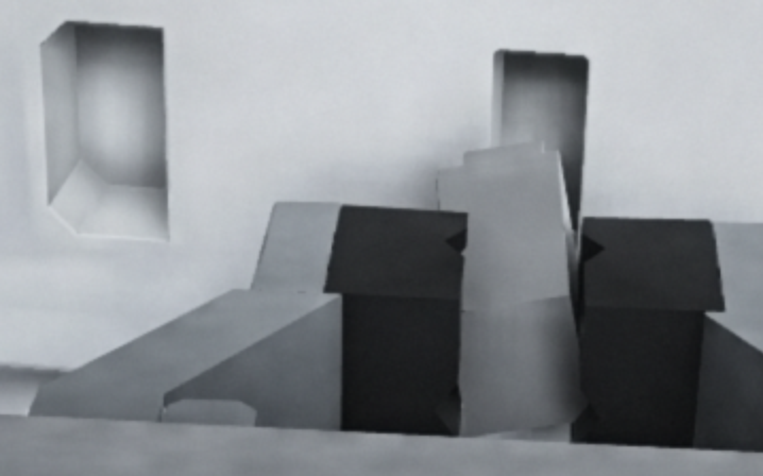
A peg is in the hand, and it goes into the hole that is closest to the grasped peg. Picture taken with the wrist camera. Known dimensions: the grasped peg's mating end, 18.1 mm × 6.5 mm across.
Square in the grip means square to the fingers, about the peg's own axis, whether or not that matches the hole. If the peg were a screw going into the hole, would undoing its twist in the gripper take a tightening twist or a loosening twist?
It would take a tightening twist of 12 degrees.

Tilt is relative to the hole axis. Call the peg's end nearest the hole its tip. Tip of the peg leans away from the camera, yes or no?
Yes

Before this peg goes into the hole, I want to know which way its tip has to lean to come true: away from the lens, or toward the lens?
Toward the lens

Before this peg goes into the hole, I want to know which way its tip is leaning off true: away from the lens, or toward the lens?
Away from the lens

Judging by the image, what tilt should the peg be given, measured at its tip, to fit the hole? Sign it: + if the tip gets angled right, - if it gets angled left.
3°

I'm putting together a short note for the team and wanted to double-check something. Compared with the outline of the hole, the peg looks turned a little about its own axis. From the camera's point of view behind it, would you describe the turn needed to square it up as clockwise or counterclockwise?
Clockwise

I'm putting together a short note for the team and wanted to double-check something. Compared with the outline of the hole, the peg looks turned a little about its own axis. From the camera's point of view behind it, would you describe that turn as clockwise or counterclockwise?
Counterclockwise

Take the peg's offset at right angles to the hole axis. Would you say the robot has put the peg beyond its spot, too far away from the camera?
Yes

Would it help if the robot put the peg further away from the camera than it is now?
No

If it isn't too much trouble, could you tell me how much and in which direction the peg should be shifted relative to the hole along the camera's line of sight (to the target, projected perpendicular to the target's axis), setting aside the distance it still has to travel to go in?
4.4 mm toward the camera
